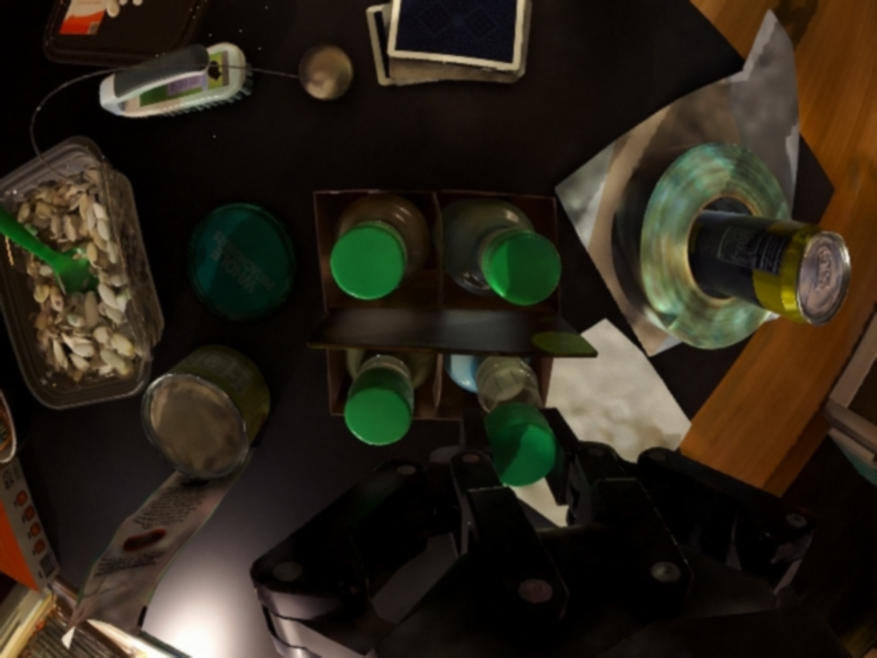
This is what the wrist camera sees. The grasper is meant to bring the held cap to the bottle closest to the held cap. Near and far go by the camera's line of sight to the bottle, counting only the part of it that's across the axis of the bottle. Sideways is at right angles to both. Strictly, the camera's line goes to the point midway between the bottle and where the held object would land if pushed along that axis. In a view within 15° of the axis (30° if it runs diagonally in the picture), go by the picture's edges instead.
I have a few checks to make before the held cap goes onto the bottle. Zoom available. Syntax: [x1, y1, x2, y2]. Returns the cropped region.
[430, 350, 580, 500]
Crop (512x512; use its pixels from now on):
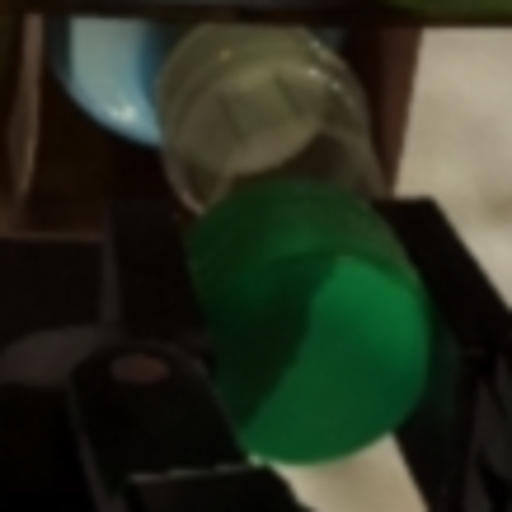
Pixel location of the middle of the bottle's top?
(299, 200)
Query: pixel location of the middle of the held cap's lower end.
(282, 283)
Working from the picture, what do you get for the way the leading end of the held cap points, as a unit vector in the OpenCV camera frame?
[-0.02, -0.21, 0.98]
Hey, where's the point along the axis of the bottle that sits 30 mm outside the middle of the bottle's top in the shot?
(370, 340)
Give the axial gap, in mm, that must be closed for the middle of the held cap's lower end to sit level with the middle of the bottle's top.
8.7 mm
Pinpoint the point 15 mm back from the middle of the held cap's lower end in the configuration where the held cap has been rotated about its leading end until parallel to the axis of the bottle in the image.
(314, 357)
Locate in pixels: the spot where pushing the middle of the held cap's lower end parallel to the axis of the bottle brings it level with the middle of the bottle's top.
(266, 245)
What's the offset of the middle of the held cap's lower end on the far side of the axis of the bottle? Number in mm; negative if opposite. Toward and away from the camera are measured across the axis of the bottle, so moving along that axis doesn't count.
3.6
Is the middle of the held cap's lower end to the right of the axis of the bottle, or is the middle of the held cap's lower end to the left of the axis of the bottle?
left
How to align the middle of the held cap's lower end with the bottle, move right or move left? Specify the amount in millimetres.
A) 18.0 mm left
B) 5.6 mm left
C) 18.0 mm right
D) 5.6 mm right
D
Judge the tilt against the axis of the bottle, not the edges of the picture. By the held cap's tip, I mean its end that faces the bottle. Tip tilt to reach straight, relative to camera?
5° toward the camera.
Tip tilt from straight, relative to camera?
5° away from the camera.
